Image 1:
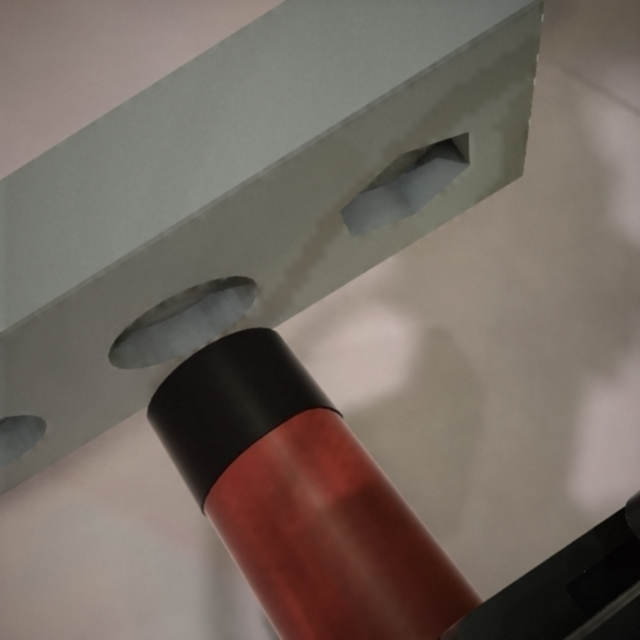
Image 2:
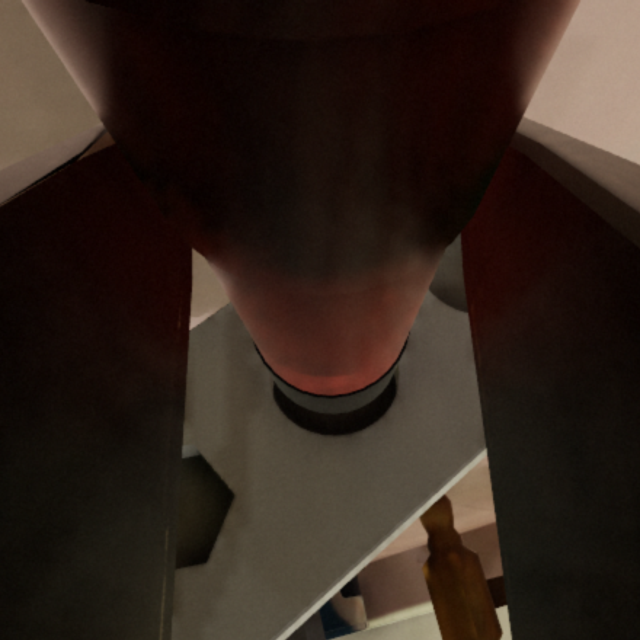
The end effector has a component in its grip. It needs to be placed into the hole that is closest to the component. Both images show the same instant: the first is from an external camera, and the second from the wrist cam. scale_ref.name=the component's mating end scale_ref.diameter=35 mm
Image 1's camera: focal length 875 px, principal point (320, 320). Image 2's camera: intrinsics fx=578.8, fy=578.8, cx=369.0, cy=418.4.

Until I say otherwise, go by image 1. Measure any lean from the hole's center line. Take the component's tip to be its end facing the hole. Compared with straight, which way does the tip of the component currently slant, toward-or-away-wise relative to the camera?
Away from the camera

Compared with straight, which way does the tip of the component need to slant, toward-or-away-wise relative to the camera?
Toward the camera

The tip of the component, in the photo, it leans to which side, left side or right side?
left
